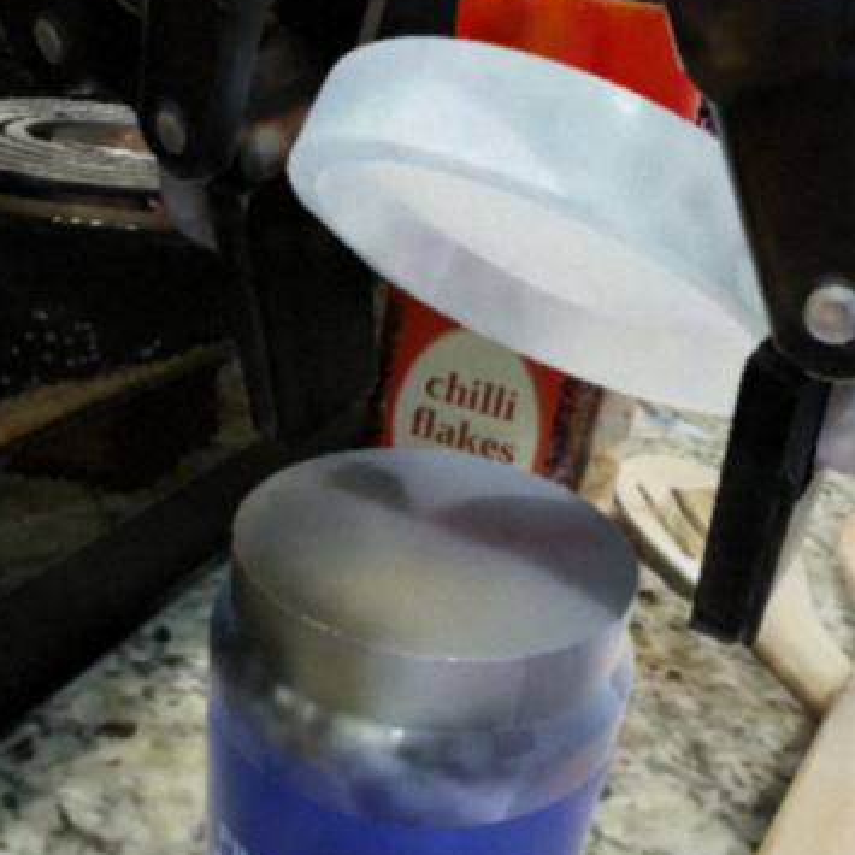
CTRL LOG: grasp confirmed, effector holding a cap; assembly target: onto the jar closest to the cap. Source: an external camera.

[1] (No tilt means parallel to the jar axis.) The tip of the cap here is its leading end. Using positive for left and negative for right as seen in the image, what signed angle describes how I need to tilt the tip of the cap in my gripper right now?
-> -15°
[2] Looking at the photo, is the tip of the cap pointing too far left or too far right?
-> It's pointing too far left.
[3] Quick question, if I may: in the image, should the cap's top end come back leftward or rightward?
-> It should come back 15° leftward.
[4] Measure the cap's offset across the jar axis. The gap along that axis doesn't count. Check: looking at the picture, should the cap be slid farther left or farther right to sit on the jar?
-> Farther left
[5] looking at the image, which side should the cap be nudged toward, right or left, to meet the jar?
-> left
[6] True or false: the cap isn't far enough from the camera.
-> True
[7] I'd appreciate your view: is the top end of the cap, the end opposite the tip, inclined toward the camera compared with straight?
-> No
